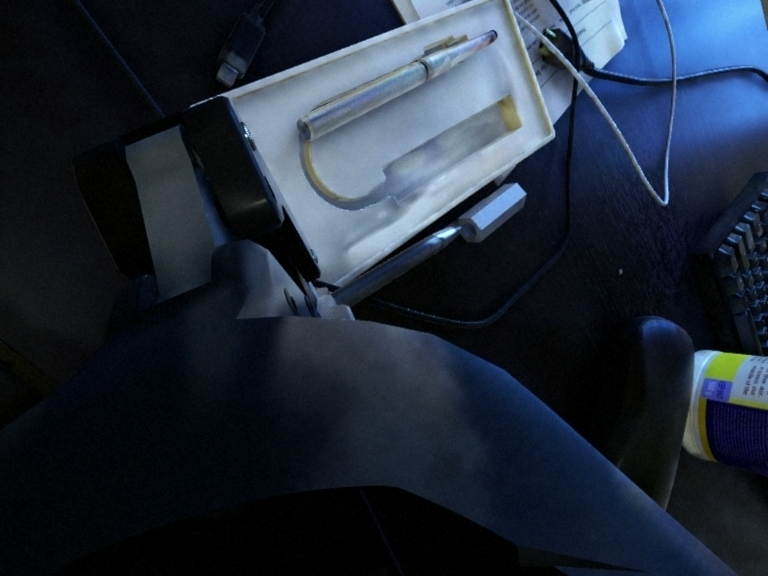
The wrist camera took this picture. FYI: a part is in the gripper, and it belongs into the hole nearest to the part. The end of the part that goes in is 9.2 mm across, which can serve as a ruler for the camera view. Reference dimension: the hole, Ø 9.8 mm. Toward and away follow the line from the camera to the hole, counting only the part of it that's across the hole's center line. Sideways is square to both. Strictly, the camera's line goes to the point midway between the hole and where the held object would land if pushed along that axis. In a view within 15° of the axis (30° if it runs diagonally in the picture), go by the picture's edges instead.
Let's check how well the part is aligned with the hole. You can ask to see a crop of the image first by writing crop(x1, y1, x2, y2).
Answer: crop(390, 170, 490, 270)
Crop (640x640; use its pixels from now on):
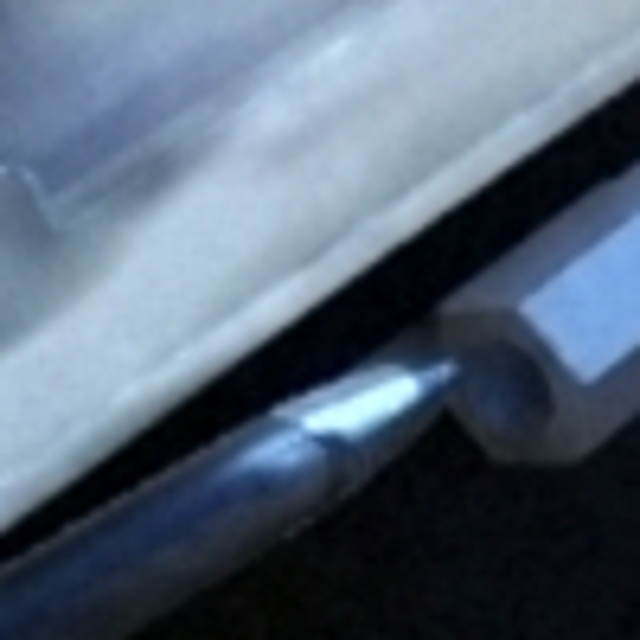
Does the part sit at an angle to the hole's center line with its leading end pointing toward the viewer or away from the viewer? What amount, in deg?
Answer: 9° away
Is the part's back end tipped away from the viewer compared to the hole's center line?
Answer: no
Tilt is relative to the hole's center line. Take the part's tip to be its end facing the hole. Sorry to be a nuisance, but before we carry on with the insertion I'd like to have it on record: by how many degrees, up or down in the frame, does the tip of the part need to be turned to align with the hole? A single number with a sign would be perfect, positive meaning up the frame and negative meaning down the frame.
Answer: +4°
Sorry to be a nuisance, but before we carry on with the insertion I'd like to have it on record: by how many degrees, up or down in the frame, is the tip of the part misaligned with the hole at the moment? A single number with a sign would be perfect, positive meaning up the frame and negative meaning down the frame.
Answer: -4°
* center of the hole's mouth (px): (506, 388)
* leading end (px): (440, 374)
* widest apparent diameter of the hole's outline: 115 px
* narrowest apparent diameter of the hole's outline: 78 px
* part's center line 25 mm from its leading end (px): (259, 483)
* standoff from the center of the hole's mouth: 4.6 mm
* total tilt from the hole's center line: 10°
